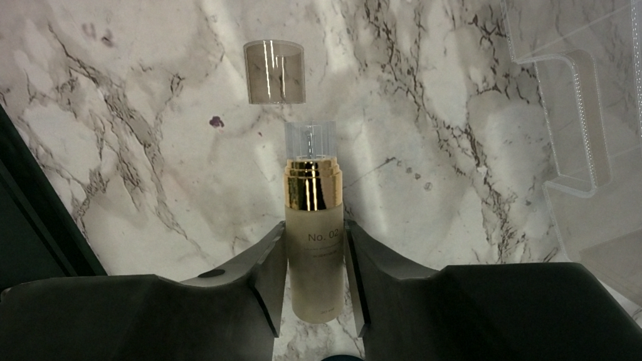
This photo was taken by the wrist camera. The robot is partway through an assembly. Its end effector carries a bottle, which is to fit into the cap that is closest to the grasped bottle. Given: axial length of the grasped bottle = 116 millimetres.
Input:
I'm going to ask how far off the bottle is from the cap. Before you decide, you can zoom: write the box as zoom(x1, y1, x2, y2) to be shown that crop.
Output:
zoom(190, 0, 460, 270)
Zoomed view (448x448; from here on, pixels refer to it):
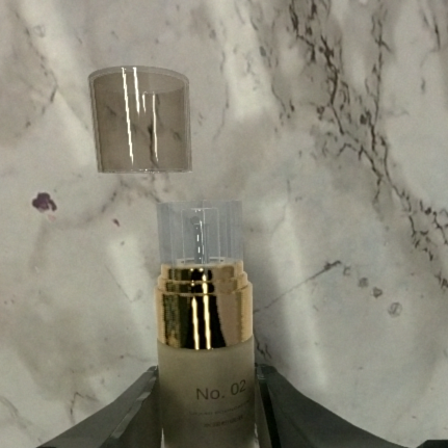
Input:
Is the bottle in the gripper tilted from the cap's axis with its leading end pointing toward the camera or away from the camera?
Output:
away
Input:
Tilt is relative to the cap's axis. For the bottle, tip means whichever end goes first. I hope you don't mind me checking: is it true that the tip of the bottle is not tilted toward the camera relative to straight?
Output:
Yes
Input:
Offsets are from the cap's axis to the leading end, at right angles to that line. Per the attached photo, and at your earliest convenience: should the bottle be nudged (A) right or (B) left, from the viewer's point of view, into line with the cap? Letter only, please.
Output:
B
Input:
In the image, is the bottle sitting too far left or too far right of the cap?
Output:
Right
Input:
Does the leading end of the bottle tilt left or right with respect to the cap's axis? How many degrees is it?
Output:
0 degrees
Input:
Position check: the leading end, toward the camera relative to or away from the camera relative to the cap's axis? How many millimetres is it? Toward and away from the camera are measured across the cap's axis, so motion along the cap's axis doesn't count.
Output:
Unclear from this view: somewhere between 35 mm toward and 12 mm toward. A closer look or another angle would help.
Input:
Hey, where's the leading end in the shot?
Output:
(199, 201)
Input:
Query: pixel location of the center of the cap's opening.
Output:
(145, 172)
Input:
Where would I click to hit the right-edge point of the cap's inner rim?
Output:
(189, 171)
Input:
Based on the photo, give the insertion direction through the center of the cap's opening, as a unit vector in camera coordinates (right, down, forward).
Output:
[-0.02, -0.95, -0.30]
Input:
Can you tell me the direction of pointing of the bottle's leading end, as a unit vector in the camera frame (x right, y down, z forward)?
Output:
[-0.03, -0.97, -0.22]
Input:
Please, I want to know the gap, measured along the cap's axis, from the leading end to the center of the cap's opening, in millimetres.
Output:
10 mm
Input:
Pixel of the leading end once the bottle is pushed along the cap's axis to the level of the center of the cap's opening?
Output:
(198, 170)
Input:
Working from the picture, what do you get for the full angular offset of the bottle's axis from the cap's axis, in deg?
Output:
5 degrees
